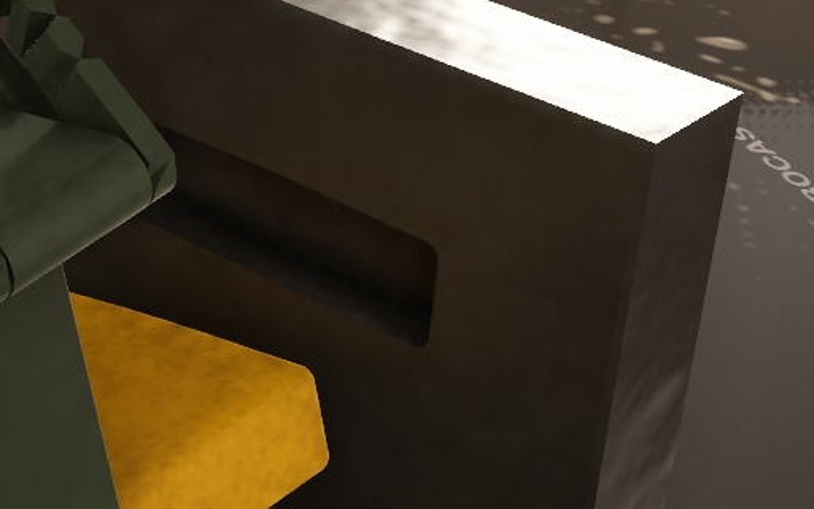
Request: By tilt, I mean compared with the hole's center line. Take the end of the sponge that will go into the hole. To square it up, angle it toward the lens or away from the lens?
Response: Away from the lens
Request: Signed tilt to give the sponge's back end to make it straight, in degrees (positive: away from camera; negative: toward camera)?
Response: -7°
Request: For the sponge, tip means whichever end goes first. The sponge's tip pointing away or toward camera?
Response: toward
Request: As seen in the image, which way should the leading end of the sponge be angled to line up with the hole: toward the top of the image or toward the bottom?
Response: bottom
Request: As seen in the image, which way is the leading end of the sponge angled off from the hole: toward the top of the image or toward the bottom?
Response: top
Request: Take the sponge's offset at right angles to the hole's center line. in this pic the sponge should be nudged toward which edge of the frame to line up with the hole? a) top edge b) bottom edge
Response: a
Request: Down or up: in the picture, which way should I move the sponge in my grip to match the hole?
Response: up
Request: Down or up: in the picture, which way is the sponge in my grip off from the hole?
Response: down
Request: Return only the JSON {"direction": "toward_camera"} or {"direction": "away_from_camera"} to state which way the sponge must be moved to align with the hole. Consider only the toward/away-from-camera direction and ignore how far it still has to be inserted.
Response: {"direction": "toward_camera"}
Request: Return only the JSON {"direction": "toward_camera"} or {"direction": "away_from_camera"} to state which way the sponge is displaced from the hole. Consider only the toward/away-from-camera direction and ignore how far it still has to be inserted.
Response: {"direction": "away_from_camera"}
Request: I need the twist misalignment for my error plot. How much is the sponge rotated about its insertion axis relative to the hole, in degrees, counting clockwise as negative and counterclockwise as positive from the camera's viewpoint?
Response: 12°
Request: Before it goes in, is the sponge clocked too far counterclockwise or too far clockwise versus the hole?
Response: counterclockwise
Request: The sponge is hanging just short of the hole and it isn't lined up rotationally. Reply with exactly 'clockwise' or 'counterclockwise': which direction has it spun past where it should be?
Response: counterclockwise
